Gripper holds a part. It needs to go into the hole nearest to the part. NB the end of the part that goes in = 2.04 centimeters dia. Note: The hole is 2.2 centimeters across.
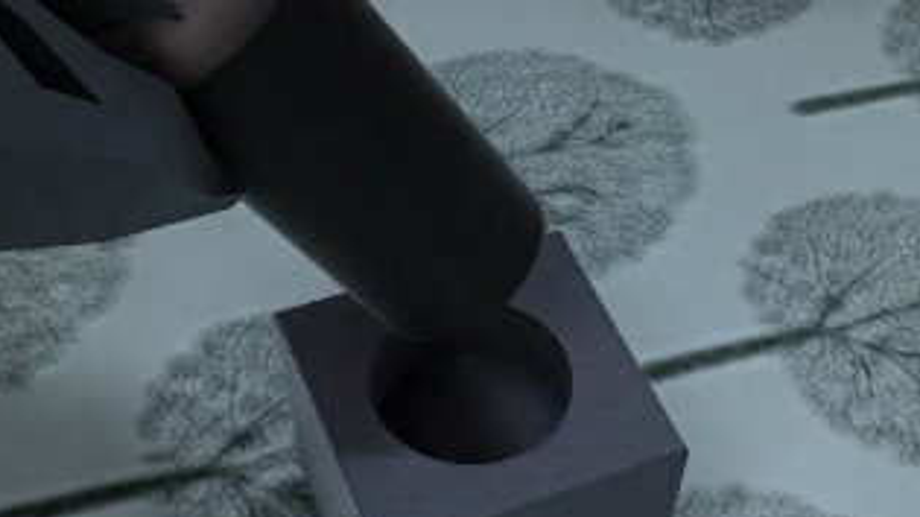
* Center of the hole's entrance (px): [471, 378]
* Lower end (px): [458, 255]
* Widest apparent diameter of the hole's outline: 205 px
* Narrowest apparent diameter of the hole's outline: 165 px
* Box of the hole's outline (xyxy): [368, 299, 573, 464]
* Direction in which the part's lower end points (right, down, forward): [0.46, 0.45, 0.76]
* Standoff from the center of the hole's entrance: 13.6 mm
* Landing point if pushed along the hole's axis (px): [457, 336]
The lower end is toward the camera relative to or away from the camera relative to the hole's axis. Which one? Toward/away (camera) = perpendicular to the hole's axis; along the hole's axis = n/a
Away
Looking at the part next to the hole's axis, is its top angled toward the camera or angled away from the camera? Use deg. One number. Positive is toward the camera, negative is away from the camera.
2
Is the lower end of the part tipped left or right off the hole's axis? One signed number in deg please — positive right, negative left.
33
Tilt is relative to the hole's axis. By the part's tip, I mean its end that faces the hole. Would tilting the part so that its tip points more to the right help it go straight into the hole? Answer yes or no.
no
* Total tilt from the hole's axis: 33 deg
